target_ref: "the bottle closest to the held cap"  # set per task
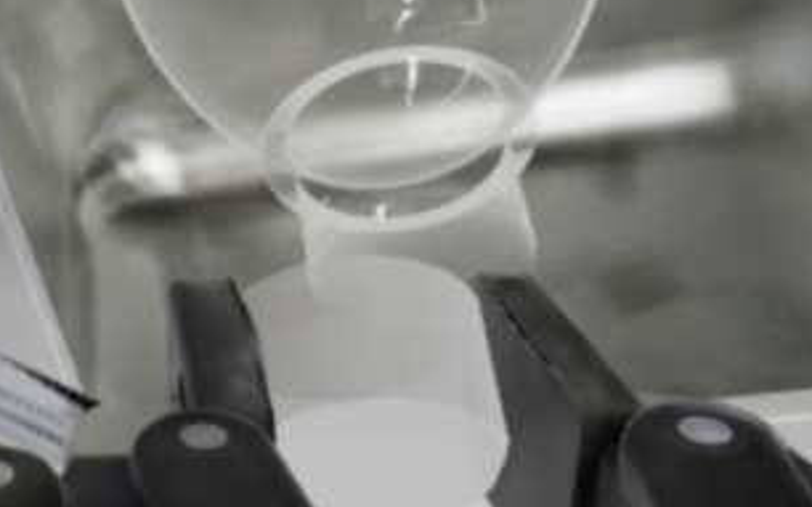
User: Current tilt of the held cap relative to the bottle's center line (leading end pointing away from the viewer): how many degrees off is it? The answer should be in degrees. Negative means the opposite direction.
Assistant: -1

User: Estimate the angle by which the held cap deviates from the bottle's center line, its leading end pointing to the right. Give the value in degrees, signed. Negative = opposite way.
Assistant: 0
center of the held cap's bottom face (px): (345, 333)
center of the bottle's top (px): (398, 153)
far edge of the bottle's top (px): (410, 233)
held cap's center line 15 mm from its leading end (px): (363, 451)
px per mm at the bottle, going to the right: 8.4
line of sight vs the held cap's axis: 58 degrees
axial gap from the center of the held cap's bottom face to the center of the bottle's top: 27.1 mm
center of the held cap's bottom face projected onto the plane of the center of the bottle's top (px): (317, 151)
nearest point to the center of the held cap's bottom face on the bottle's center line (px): (434, 335)
